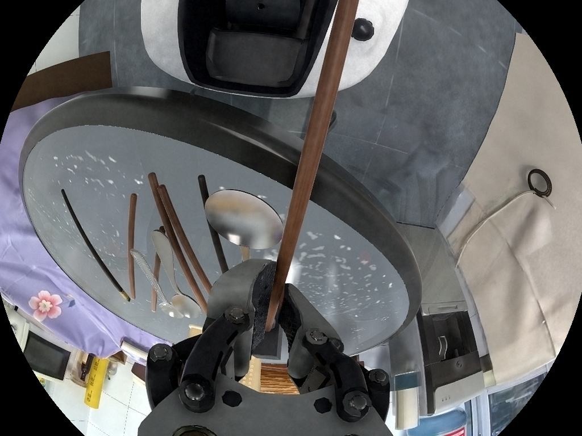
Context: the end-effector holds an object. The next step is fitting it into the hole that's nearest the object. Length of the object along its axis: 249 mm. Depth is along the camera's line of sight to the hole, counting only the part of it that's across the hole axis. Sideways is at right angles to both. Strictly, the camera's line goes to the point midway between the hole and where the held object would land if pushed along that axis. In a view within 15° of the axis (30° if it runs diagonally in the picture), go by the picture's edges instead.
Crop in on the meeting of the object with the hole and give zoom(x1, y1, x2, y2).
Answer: zoom(220, 300, 320, 400)
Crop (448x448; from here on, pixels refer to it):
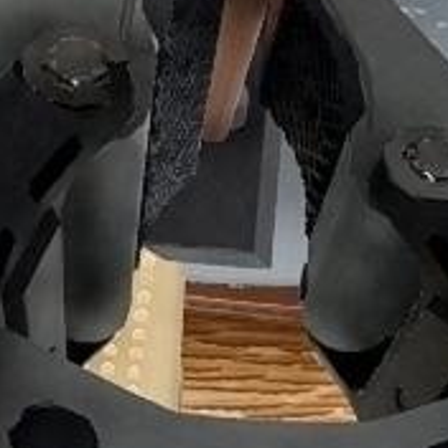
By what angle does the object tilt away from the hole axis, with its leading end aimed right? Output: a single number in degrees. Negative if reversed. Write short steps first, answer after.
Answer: Leading end at (208, 125)
50 mm back along its center line: (239, 7)
If it were straight, that would be at (142, 24)
The difference has a component of 92.0 px right
At about 6.82 px/mm, that's 92.0 / 6.82 = 13.5 mm
Its tail end leans asin(13.5 / 50) = 16° that way, so its leading end points left
Final answer: -16
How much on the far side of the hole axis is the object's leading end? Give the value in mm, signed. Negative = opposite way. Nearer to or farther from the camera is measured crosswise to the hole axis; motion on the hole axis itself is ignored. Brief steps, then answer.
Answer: Leading end at (208, 125), hole at (221, 105)
Gap along the axis ≈ 3.6 mm
Pushed straight in, it lands at (212, 130)
Its miss has a component of 17.3 px toward the camera
Scale that way ≈ 4.72 px/mm
Offset = 17.3 / 4.72 = 3.7 mm
Final answer: -3.7
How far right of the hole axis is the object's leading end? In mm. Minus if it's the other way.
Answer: -4.2
